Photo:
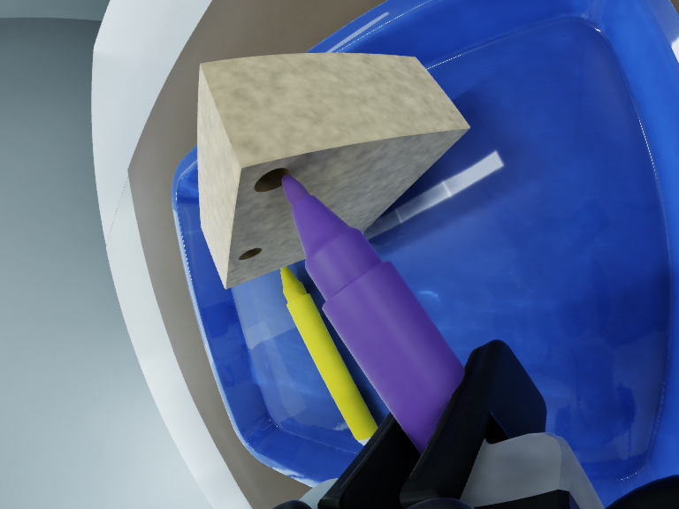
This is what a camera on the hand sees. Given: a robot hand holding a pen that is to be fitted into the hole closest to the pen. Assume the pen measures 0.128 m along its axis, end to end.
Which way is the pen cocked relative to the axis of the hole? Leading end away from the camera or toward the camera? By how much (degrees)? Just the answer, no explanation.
away, 5°

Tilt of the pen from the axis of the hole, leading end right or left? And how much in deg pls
left, 7°

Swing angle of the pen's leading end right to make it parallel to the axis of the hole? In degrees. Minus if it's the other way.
+7

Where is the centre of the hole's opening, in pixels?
(273, 180)

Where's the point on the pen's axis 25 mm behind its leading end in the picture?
(350, 272)

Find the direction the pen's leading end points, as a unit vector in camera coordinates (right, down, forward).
[-0.54, -0.80, 0.24]

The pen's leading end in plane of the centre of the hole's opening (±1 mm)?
yes

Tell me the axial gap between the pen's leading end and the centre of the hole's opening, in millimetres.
0.2 mm

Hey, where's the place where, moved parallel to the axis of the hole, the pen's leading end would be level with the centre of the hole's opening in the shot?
(284, 174)
